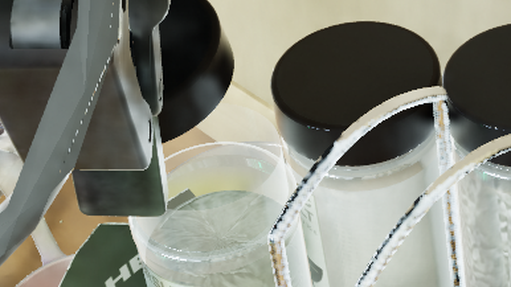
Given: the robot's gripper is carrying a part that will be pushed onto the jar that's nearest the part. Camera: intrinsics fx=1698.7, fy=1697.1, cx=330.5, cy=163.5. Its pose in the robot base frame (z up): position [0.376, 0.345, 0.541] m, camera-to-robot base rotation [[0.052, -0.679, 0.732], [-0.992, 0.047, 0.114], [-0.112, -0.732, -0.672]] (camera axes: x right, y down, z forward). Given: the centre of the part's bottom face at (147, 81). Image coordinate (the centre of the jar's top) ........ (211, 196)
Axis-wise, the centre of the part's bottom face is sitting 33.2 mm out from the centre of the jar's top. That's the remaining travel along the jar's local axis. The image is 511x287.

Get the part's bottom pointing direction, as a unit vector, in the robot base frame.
[0.12, -0.12, -0.99]
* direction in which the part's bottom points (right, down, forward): [0.24, 0.63, 0.74]

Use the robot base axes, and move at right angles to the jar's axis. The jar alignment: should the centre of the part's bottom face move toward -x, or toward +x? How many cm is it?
0.70 cm -x

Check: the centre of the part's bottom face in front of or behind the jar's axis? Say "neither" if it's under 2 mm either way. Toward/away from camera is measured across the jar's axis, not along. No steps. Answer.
behind

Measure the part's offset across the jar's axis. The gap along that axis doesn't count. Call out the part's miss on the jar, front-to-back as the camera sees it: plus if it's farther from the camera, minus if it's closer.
+9.8 mm

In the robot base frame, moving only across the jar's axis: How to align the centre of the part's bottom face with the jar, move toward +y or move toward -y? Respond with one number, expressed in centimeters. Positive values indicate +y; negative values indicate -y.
-1.13

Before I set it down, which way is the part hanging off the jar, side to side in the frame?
Left

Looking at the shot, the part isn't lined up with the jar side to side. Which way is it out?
Left
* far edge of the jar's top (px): (198, 142)

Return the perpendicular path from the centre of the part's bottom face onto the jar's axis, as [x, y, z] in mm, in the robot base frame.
[-7.0, -11.3, 0.0]
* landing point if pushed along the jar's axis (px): (171, 179)

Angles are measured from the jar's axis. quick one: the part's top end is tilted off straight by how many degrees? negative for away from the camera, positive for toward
+5°

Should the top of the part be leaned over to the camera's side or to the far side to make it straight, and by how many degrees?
To the far side, 5 degrees.
